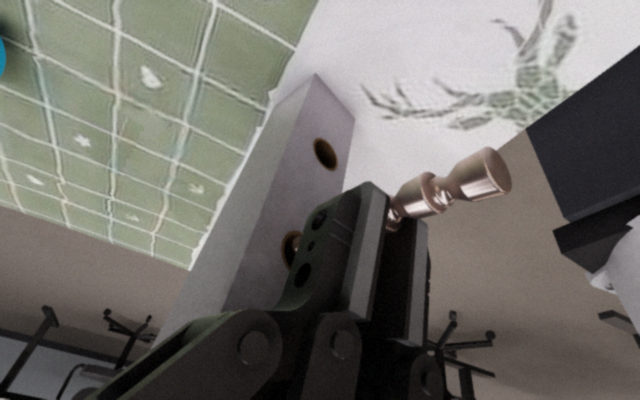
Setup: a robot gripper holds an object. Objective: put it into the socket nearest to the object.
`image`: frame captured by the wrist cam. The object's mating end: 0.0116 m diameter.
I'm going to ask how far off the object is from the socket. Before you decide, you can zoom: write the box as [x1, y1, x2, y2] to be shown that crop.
[240, 190, 340, 290]
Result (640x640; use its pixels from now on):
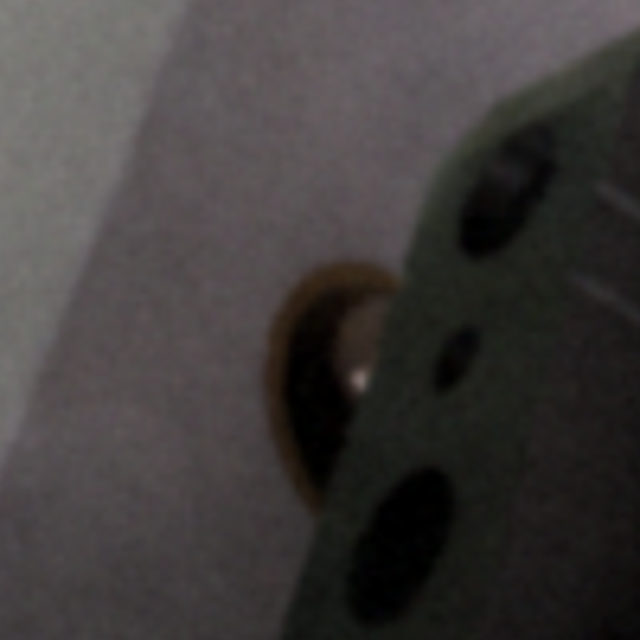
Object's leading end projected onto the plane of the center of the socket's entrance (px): (366, 373)
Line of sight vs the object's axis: 36 degrees
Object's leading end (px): (385, 365)
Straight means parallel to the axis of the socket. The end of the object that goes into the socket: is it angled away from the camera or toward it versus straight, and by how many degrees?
Away from the camera, 12°
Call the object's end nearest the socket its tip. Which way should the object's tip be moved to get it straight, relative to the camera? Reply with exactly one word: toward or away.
toward
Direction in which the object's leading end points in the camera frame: [-0.60, 0.33, 0.73]
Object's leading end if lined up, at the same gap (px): (402, 403)
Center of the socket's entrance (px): (382, 411)
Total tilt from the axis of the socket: 12 degrees
